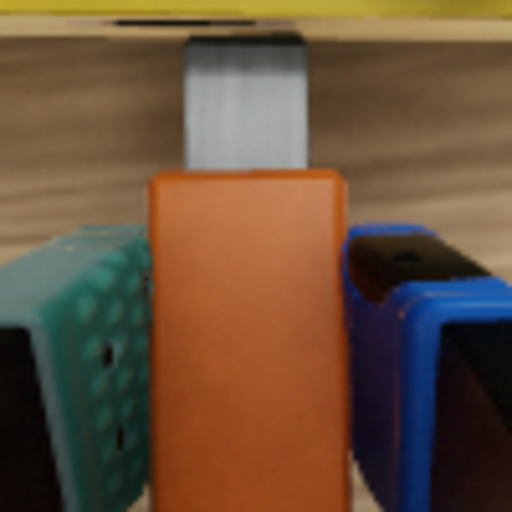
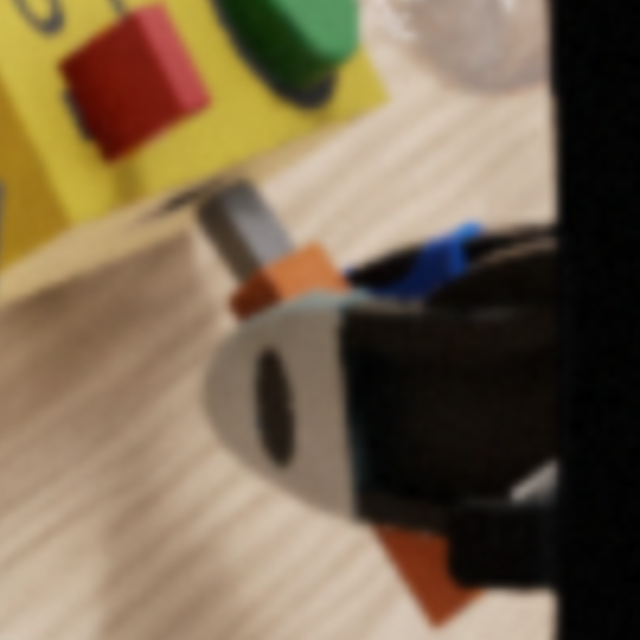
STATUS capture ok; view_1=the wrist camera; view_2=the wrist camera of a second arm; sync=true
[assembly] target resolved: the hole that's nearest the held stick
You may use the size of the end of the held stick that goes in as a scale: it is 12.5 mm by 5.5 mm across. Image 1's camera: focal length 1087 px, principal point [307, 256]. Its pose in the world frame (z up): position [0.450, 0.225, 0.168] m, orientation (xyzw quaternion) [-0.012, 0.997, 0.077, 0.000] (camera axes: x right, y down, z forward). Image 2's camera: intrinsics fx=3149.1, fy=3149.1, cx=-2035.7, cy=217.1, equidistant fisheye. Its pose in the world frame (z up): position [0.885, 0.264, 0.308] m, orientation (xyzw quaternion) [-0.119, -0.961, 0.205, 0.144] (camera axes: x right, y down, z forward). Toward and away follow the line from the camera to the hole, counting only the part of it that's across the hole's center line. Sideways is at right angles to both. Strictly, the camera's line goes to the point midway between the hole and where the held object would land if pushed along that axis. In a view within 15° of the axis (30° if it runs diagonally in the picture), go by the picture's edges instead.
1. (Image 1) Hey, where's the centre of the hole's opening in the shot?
[180, 23]
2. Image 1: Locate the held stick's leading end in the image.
[246, 36]
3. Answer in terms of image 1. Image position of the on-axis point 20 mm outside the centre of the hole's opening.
[182, 213]
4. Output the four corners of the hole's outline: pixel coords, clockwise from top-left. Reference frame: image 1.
[103, 21], [248, 22], [252, 26], [117, 25]
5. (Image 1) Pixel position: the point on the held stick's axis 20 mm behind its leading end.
[249, 231]
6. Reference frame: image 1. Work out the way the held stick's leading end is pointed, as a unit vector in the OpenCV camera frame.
[-0.01, -1.00, 0.02]
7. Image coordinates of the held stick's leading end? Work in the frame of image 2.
[218, 193]
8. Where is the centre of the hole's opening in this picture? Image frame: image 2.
[180, 201]
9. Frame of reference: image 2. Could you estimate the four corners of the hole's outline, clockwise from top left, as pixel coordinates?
[139, 221], [175, 198], [221, 180], [185, 203]
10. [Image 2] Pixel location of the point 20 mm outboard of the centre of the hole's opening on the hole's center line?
[238, 324]
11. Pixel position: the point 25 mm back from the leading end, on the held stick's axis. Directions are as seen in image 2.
[311, 331]
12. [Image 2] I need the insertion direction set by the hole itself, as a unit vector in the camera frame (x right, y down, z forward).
[-0.30, -0.88, 0.36]
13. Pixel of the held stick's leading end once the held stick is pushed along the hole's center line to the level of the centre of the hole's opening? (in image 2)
[214, 184]
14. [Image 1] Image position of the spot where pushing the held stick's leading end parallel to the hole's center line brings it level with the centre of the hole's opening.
[246, 22]
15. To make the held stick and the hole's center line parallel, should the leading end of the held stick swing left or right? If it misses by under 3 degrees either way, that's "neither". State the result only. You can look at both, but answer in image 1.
neither
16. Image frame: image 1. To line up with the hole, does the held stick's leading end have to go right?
No
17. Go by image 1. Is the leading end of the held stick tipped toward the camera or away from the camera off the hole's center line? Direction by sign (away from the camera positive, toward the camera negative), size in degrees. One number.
9.9
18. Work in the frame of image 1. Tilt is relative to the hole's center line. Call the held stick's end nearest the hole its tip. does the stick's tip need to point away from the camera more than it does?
no
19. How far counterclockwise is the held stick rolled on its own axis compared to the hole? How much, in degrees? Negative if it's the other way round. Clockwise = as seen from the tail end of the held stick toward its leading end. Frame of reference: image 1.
0.6
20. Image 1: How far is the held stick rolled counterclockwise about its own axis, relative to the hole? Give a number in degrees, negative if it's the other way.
0.6
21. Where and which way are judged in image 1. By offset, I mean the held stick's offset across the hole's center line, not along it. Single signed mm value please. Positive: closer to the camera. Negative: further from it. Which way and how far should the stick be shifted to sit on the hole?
-3
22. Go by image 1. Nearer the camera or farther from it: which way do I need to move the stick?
Farther from it.
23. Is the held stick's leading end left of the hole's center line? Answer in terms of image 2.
No
